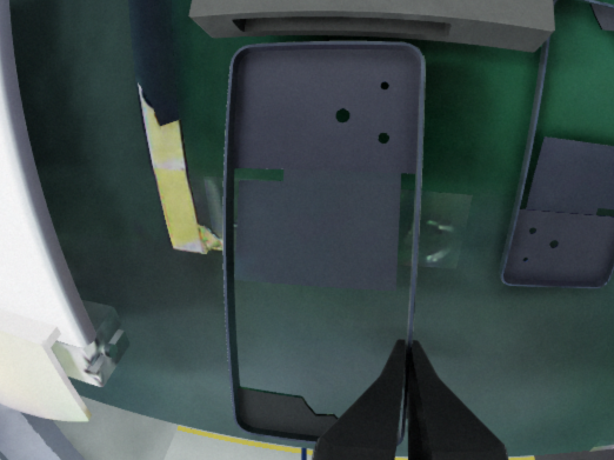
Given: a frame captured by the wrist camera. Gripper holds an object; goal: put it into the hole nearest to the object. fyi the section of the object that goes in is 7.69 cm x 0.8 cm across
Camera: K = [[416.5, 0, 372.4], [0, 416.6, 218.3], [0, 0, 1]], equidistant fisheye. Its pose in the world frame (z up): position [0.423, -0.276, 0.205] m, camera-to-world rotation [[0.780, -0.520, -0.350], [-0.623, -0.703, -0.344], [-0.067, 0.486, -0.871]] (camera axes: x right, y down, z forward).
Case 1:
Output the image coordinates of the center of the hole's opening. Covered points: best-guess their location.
(339, 23)
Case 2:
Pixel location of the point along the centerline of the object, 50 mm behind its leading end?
(319, 169)
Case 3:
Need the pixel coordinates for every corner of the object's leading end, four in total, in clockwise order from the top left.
(240, 43), (416, 41), (415, 47), (247, 48)
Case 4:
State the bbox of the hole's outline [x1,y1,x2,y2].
[230, 19, 452, 36]
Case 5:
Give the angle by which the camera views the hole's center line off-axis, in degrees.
65.4°
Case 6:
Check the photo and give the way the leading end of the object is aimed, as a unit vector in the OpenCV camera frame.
[0.04, -1.00, -0.08]
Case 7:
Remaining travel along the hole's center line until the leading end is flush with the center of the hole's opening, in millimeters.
4.2 mm
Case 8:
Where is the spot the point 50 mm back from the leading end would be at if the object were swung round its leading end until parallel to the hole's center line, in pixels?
(315, 169)
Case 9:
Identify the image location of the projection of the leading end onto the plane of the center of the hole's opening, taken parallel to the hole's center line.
(327, 33)
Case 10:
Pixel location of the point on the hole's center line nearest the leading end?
(338, 34)
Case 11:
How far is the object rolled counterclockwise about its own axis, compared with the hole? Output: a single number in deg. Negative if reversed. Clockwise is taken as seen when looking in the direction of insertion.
0.9
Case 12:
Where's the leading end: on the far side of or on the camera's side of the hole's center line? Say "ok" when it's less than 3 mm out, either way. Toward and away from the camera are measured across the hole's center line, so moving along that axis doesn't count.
far side
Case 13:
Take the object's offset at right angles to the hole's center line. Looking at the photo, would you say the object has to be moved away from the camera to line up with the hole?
No
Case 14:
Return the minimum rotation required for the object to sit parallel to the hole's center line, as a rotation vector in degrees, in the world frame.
[-2, 1, -1]
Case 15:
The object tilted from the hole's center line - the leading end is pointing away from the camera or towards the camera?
towards
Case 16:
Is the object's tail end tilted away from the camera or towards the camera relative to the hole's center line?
away
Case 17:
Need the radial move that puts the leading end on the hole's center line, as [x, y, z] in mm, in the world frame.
[7.1, -0.5, 8.2]
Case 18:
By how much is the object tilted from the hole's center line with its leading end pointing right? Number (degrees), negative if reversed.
-1.8
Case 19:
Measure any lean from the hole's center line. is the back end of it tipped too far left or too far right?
right
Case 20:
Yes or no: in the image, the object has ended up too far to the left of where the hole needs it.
Yes
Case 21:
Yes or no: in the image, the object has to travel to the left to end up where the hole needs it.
No
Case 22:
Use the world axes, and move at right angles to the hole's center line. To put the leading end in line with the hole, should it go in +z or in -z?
+z
